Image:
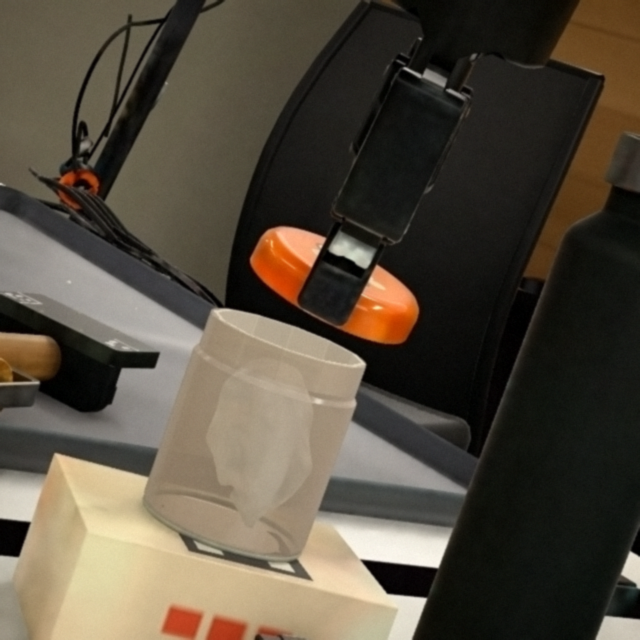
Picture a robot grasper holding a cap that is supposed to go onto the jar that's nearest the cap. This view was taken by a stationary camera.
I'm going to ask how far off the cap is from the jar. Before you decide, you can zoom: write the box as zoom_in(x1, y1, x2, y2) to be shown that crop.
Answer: zoom_in(110, 90, 480, 460)
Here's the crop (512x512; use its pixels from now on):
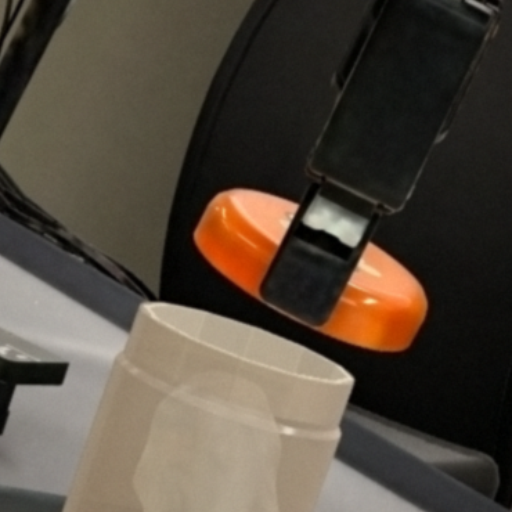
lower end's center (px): [302, 288]
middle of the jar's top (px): [248, 342]
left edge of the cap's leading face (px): [193, 232]
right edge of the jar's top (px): [353, 378]
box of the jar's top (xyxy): [145, 303, 350, 381]
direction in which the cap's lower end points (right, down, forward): [-0.45, 0.85, 0.26]
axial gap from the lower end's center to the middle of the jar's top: 19 mm
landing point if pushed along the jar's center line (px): [280, 349]
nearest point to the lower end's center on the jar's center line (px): [270, 280]
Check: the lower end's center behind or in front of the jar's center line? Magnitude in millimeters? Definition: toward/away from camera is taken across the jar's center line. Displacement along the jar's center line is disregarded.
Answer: Can't tell exactly from this view: somewhere between 1 mm behind and 13 mm behind. I'd look again from closer, or from another side.
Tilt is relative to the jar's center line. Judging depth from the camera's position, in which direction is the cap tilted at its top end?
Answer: Toward the camera's position
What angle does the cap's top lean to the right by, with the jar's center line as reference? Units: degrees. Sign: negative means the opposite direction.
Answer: 8
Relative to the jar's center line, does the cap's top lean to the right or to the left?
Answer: right
